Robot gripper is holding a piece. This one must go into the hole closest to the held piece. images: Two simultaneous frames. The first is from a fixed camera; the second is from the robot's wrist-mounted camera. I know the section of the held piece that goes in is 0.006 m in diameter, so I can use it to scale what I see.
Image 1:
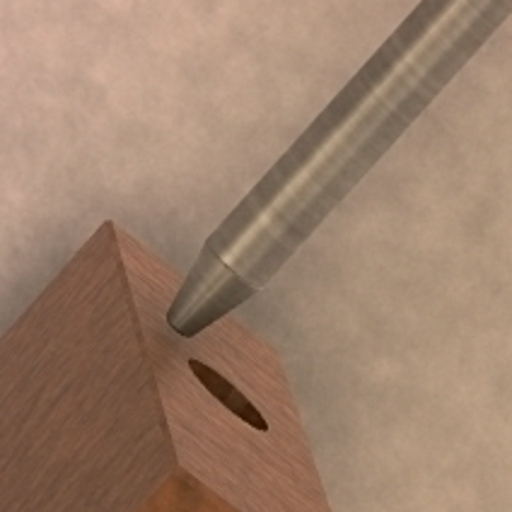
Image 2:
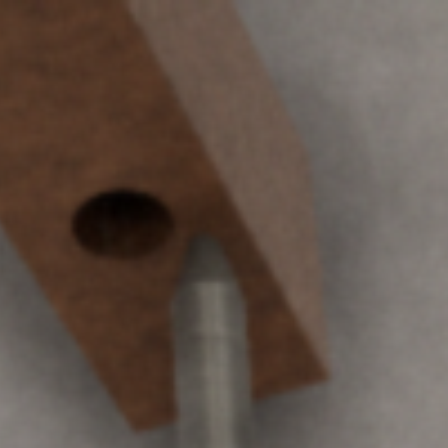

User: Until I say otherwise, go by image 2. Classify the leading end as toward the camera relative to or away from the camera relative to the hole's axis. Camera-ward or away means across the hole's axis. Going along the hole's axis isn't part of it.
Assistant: Away
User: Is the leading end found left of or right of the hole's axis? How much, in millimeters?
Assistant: 6.6 mm right
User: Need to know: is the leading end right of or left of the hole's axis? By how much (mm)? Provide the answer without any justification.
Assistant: 6.6 mm right
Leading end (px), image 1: [176, 328]
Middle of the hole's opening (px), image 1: [228, 394]
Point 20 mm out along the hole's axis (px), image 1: [393, 210]
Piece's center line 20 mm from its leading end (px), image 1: [341, 145]
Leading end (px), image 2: [203, 242]
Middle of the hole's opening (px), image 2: [122, 225]
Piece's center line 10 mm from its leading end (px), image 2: [209, 333]
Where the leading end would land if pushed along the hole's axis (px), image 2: [203, 234]
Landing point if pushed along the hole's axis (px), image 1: [169, 336]
